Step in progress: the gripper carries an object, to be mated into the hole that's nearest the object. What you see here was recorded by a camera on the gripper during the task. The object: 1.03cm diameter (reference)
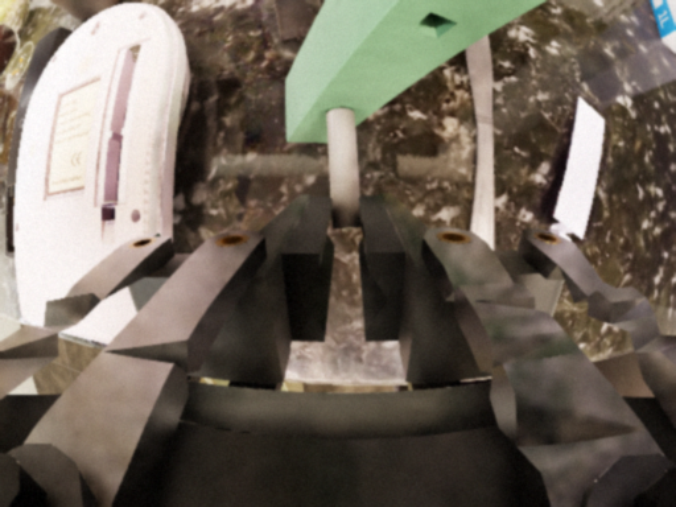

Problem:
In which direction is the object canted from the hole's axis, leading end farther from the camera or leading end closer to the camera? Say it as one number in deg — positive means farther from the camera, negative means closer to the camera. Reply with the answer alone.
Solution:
0

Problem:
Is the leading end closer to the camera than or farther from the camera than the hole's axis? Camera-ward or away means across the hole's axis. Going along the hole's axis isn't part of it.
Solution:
closer
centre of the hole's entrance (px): (340, 111)
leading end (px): (340, 112)
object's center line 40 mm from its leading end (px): (346, 218)
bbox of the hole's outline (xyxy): [325, 106, 354, 116]
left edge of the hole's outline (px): (325, 112)
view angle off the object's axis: 67°
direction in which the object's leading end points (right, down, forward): [-0.05, -1.00, -0.07]
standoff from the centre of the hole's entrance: 3 mm
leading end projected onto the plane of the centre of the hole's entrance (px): (339, 104)
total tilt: 0°
